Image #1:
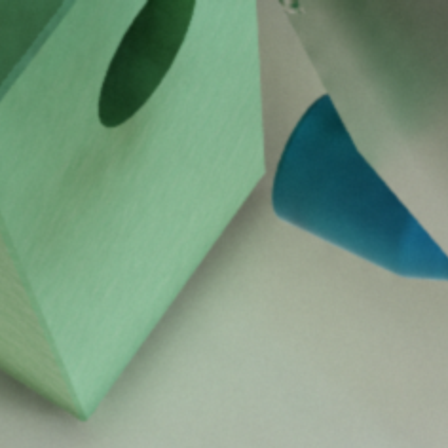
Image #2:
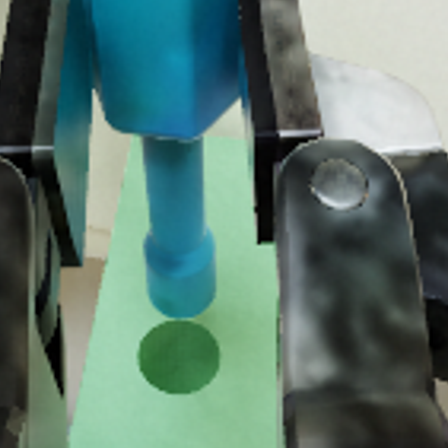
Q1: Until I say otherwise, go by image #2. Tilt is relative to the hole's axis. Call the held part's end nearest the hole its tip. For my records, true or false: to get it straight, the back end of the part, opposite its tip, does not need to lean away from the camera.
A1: False

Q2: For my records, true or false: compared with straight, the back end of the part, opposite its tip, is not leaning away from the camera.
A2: True

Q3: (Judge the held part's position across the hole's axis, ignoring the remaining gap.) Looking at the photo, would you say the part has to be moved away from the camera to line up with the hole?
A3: No

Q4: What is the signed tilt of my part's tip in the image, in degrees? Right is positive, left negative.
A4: 4°
